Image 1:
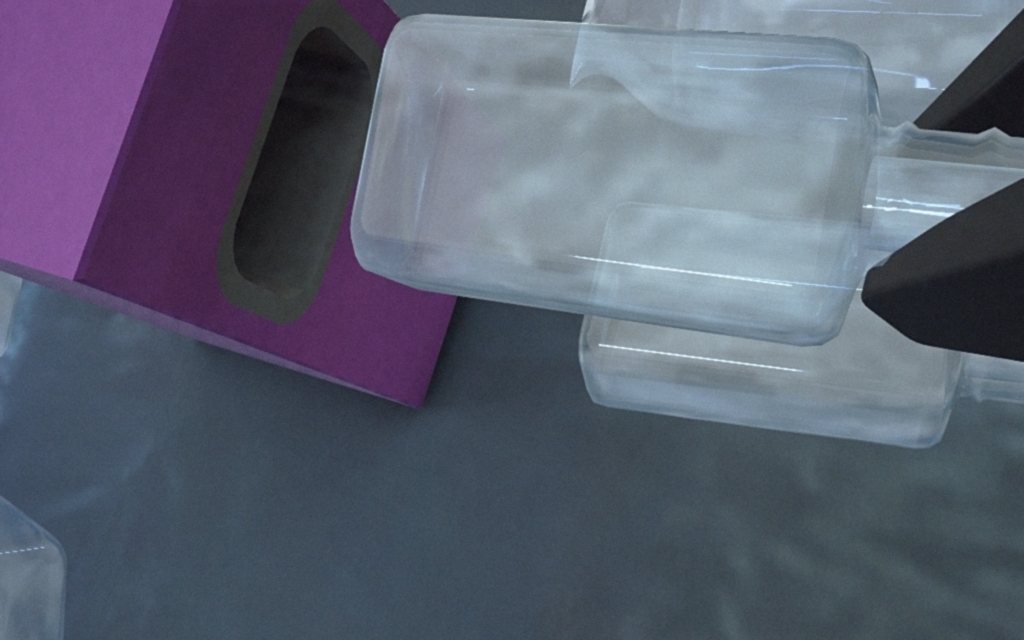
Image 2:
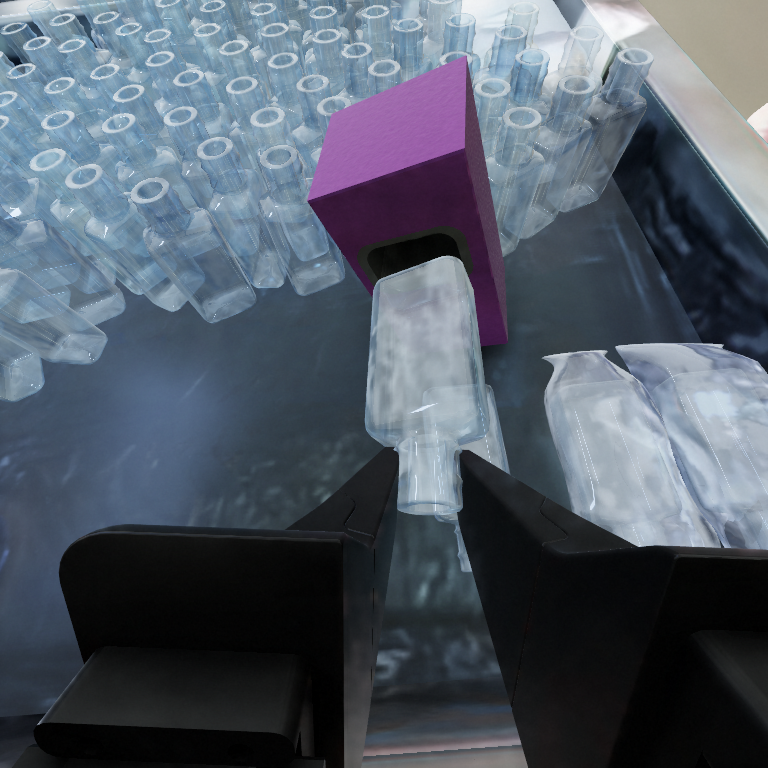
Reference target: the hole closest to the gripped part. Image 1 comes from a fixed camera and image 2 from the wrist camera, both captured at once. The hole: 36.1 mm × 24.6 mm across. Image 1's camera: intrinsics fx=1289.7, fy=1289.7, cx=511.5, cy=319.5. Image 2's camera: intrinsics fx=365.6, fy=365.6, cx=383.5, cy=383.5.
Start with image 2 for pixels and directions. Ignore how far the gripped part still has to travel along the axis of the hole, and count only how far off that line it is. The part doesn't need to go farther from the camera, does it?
Yes, it does.
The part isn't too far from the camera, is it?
No, it isn't.
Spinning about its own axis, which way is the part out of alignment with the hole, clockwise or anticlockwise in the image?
It's out anticlockwise.
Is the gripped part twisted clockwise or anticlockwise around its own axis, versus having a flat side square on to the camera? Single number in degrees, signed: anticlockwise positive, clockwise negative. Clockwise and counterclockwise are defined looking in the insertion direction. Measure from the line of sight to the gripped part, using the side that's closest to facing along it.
21
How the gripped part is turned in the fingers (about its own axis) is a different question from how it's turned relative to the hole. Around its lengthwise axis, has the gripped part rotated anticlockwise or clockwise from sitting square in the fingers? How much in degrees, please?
anticlockwise, 27°
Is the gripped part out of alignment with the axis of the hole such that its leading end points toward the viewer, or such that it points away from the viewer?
away
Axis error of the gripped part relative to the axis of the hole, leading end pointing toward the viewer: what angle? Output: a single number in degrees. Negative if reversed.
-5
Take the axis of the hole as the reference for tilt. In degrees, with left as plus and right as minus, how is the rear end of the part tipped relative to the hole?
-4°
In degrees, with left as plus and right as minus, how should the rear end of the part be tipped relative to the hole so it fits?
+4°
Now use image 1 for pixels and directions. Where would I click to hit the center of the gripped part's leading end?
(398, 152)
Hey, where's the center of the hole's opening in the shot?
(307, 166)
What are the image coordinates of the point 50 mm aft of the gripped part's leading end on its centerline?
(765, 191)
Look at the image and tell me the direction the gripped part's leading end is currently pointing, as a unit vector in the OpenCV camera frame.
[-0.92, -0.14, 0.37]
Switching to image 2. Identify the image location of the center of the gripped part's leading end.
(422, 286)
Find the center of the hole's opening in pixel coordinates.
(414, 264)
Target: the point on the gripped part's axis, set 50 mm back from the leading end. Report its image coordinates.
(425, 403)
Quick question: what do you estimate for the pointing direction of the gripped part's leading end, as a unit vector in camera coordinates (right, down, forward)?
[0.03, -0.86, 0.51]
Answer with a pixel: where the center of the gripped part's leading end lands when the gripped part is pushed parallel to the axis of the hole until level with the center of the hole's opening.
(424, 259)
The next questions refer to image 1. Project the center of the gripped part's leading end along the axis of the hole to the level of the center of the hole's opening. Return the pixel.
(313, 132)
